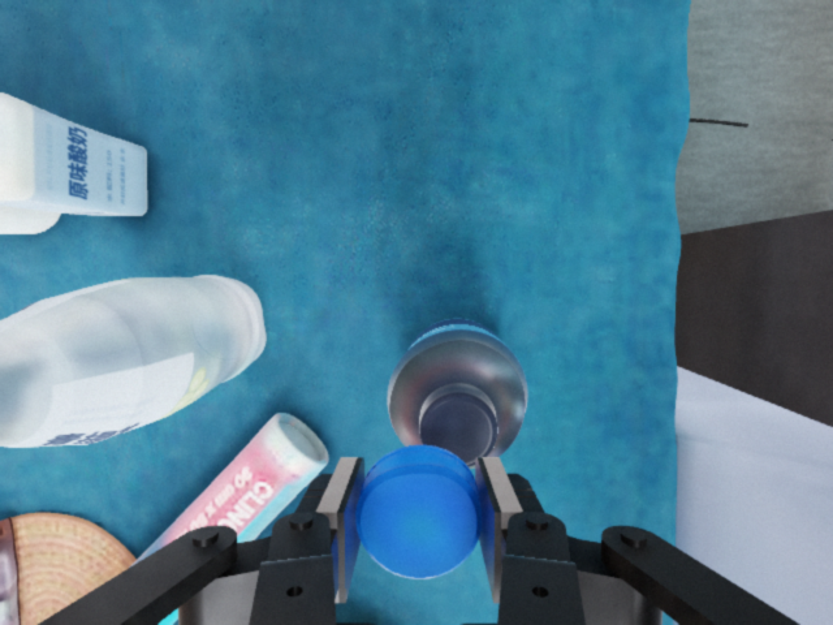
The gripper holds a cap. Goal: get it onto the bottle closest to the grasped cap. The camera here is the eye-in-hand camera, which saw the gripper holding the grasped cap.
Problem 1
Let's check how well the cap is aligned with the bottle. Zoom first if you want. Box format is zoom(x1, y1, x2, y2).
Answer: zoom(310, 365, 570, 625)
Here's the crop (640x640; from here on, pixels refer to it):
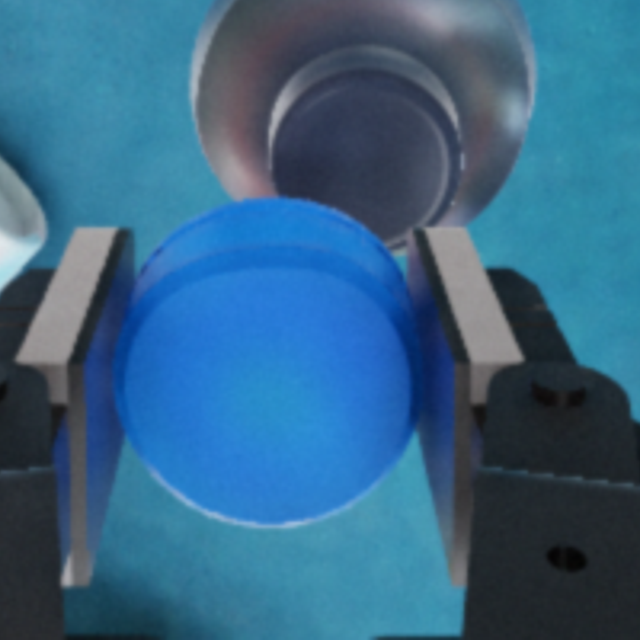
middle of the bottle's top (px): (366, 167)
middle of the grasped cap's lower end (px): (270, 327)
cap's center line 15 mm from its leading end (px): (271, 391)
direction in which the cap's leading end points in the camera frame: [0.00, -0.09, 1.00]
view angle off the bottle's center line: 18.2 degrees
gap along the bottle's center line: 30.0 mm
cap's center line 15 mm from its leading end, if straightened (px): (263, 390)
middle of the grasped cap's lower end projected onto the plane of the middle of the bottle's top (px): (280, 233)
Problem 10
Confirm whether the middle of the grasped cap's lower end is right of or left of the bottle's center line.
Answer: left
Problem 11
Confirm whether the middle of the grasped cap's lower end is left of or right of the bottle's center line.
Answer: left
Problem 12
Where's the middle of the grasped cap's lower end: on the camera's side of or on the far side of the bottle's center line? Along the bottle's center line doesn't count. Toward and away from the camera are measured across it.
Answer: far side
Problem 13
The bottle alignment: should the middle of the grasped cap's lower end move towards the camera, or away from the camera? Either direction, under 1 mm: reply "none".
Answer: towards
